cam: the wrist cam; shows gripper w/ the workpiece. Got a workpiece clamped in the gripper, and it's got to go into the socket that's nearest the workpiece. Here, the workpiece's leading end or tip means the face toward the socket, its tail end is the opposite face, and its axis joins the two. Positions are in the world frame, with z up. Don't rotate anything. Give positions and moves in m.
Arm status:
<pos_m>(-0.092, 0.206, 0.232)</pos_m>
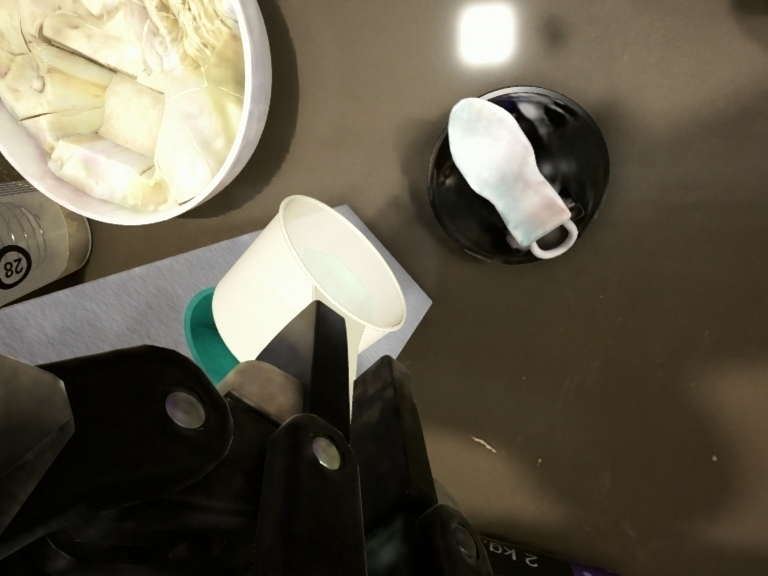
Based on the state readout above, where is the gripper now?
(-0.092, 0.206, 0.232)
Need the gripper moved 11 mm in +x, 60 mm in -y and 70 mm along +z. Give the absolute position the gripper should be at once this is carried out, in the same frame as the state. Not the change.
(-0.081, 0.146, 0.302)
